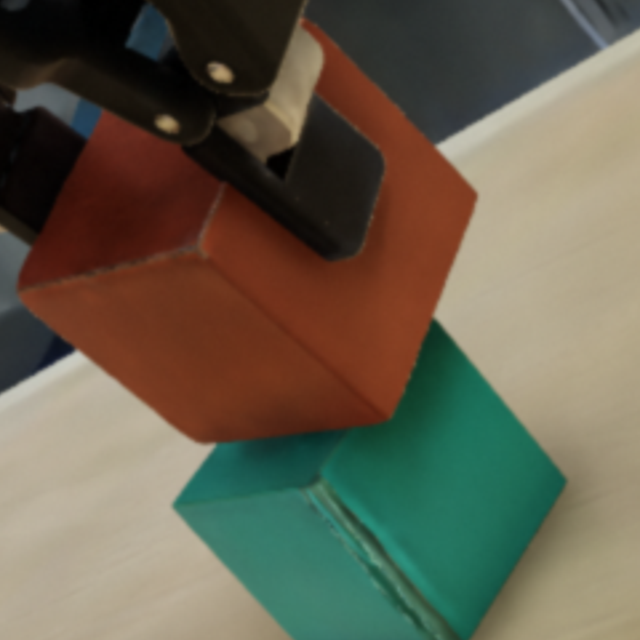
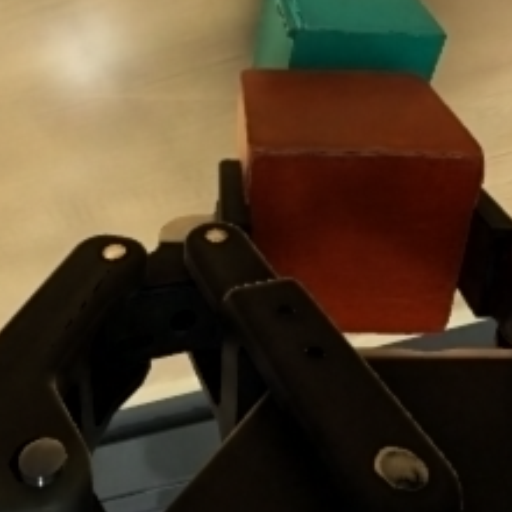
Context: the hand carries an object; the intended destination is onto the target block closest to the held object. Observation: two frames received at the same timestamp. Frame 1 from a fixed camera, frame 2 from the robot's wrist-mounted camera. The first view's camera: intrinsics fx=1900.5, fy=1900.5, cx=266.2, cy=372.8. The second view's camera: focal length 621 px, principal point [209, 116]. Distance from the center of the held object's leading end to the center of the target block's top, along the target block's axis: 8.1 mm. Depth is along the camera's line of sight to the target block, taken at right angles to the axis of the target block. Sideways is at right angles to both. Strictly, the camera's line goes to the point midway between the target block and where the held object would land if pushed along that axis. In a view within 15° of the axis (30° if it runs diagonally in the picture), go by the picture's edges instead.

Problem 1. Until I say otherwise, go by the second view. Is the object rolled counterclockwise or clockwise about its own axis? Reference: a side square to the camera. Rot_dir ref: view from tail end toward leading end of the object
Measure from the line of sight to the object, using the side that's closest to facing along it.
clockwise
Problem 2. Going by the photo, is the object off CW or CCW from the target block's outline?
It's off 3.6° CCW.
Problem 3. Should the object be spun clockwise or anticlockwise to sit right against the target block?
clockwise
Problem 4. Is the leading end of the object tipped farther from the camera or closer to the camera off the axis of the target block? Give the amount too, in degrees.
farther, 13.8°
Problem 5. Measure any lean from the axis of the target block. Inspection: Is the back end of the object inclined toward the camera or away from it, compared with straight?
The back end is inclined 13.8° toward the camera.
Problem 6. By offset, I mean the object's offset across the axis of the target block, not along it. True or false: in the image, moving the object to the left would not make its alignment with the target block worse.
False
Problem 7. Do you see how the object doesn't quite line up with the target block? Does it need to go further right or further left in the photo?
It needs to go further right.
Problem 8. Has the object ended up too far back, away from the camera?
Yes
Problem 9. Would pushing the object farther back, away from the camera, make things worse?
Yes
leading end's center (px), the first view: [337, 323]
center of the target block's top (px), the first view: [299, 409]
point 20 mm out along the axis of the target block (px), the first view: [231, 333]
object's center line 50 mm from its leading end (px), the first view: [153, 155]
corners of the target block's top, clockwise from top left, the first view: [289, 345], [437, 308], [310, 486], [166, 507]
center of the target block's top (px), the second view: [353, 97]
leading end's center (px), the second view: [320, 147]
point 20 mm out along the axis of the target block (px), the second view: [373, 139]
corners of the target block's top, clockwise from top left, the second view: [291, 28], [449, 33], [405, 155], [266, 154]
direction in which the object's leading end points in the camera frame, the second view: [0.00, -0.42, 0.91]
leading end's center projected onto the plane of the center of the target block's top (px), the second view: [314, 130]
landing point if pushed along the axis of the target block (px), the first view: [364, 355]
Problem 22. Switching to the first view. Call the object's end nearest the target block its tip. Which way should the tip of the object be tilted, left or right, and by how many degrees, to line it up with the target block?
Left, 6.2 degrees
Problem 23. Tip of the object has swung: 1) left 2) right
2
